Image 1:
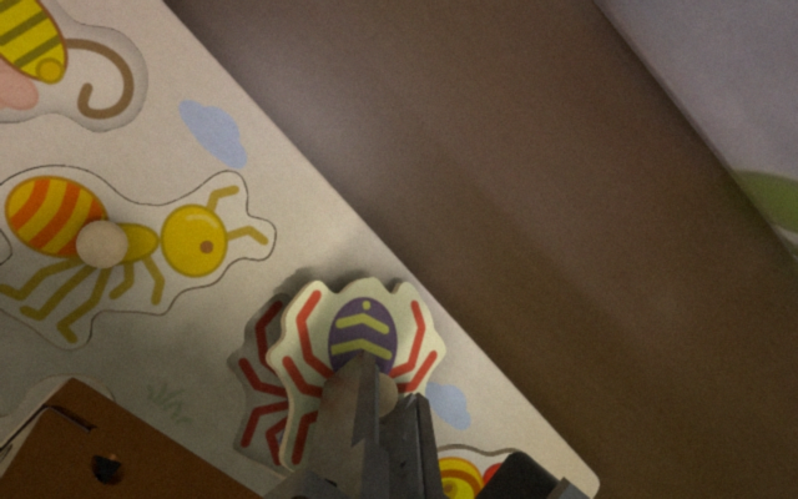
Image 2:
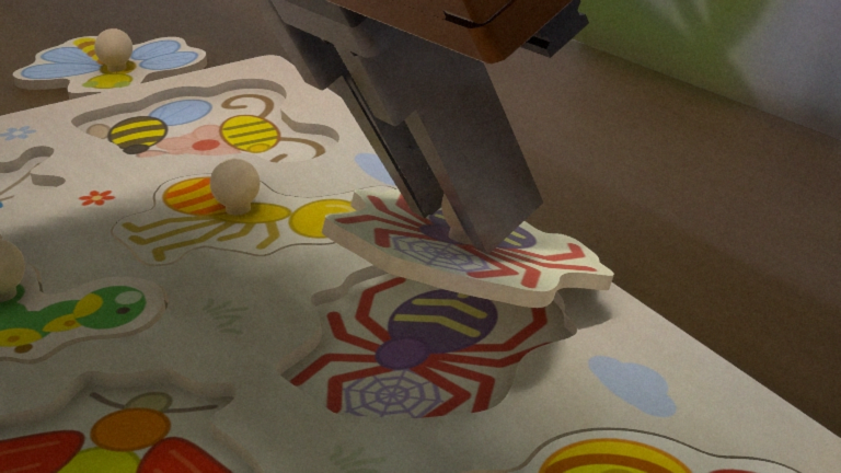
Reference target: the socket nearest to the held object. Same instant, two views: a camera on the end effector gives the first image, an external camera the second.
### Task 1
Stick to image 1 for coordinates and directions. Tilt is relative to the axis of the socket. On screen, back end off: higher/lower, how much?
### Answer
Higher, 16°

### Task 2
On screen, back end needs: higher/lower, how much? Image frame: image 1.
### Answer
Lower, 16°

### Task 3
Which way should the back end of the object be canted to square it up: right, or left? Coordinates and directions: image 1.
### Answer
It should be canted left.

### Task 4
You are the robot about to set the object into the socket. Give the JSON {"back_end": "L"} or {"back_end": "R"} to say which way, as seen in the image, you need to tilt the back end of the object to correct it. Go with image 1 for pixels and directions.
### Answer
{"back_end": "L"}

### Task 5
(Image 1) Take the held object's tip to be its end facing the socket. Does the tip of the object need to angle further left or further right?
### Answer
Further right

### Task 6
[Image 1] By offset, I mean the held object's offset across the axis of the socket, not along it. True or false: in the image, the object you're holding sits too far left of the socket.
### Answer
False

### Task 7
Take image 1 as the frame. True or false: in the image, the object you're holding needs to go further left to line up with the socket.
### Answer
True

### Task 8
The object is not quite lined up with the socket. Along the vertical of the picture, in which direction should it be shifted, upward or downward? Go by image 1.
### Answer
Downward

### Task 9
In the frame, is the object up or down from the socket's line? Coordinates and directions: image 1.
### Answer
It's up from the line in the frame.

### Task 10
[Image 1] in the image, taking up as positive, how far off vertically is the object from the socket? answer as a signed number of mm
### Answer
+7 mm
